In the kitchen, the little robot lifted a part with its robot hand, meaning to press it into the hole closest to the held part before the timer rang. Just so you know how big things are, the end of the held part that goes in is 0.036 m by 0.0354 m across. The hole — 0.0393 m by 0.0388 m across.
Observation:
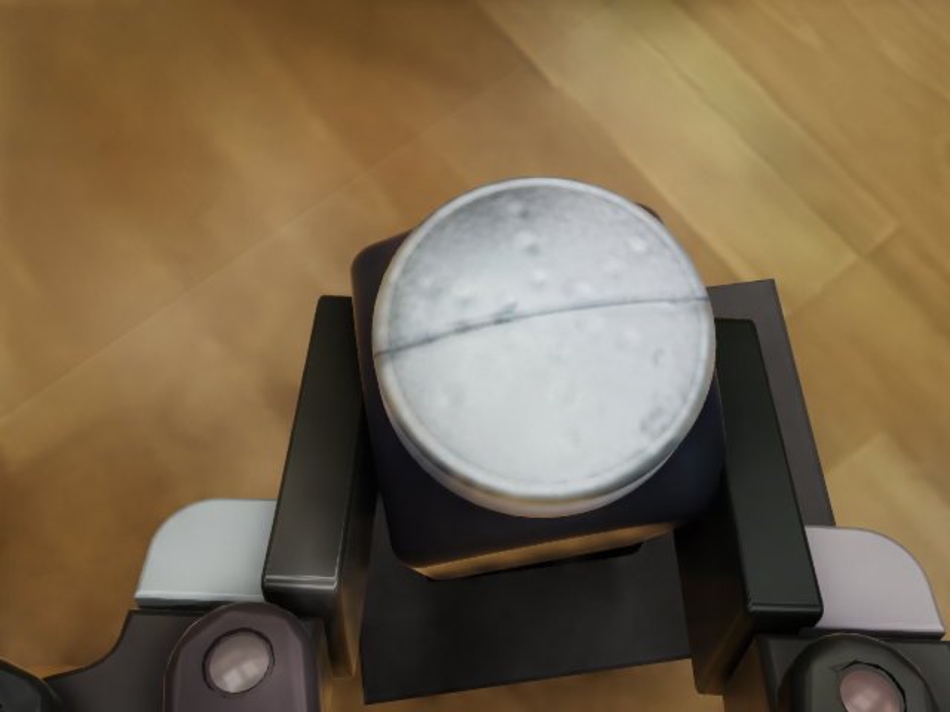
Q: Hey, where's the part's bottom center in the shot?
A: (515, 452)

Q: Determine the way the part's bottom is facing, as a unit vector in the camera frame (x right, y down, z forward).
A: [-0.02, 0.27, 0.96]

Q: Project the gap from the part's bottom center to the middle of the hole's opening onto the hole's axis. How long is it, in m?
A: Unclear when looking along the axis: about 0.0010 to 0.0180 m. A look from the side would settle it.

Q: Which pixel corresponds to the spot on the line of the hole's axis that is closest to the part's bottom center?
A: (519, 443)

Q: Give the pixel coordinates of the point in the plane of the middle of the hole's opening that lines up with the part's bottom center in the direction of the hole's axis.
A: (512, 466)

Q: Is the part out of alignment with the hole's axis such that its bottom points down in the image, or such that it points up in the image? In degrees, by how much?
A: 1.1° up

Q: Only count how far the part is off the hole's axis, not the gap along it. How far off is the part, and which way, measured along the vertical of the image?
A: 1.6 mm toward the bottom

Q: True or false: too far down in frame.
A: True

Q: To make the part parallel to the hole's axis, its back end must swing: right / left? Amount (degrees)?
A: 1.1° left

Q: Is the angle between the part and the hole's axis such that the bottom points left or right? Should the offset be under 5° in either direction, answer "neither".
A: neither

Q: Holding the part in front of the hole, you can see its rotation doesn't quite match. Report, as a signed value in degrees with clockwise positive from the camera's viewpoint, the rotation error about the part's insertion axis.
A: -2.6 degrees

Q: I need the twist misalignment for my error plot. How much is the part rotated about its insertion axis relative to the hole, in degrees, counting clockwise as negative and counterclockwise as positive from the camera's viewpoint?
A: 2.6°

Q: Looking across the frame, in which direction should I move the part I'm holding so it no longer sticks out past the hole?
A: To the right.

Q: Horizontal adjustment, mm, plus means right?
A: 0.6 mm

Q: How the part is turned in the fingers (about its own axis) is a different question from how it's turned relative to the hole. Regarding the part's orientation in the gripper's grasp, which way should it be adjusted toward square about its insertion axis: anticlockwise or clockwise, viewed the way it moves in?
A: Clockwise

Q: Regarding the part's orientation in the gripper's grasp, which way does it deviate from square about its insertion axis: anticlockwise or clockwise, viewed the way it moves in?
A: Anticlockwise
